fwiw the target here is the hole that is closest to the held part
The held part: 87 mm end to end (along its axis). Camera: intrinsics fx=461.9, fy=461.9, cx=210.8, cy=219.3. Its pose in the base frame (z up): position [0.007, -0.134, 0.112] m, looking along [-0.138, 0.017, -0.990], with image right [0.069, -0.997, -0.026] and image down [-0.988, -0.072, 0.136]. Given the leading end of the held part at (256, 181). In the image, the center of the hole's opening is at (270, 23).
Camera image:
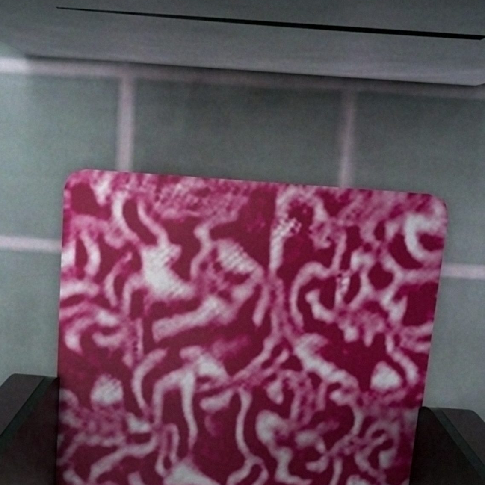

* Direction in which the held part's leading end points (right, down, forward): [0.07, -0.99, -0.11]

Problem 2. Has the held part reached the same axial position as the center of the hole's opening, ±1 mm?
No
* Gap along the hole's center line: 21.5 mm
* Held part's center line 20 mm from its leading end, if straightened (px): (245, 312)
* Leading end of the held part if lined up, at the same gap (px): (257, 181)
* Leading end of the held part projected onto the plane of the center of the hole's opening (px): (268, 27)

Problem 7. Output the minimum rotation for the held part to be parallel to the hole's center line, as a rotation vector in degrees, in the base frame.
[0, -2, 0]

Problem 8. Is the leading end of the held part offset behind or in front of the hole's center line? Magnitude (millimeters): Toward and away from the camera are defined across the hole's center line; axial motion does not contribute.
1.7 mm behind

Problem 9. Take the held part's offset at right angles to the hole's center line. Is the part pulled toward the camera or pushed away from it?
pushed

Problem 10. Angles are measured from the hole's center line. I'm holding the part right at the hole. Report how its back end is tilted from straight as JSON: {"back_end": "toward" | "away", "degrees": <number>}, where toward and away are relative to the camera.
{"back_end": "toward", "degrees": 2}

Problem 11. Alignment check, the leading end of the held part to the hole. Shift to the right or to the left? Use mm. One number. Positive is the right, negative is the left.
0.2

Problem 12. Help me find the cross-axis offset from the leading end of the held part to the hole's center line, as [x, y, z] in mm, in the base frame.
[0.0, -0.1, 1.7]

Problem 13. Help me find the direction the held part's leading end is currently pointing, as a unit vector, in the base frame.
[1.00, 0.00, -0.03]

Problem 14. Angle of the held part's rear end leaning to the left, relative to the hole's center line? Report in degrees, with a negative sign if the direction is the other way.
0
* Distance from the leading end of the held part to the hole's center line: 1.7 mm
